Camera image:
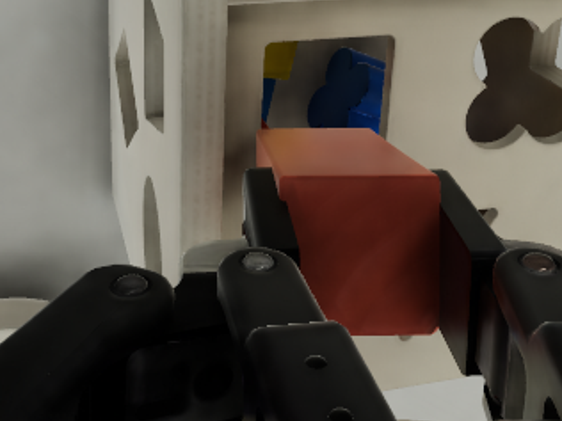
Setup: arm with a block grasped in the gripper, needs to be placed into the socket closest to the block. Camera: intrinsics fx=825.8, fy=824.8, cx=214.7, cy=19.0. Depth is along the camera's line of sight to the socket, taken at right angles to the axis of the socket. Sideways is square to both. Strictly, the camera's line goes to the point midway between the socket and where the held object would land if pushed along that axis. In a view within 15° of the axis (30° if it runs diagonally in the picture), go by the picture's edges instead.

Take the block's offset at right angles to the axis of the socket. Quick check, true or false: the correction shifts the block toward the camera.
True

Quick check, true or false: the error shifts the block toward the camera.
False

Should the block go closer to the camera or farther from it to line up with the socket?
Closer

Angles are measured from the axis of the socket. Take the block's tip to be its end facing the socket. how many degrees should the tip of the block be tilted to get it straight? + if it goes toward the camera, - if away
+22°

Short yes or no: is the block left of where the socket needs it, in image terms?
Yes
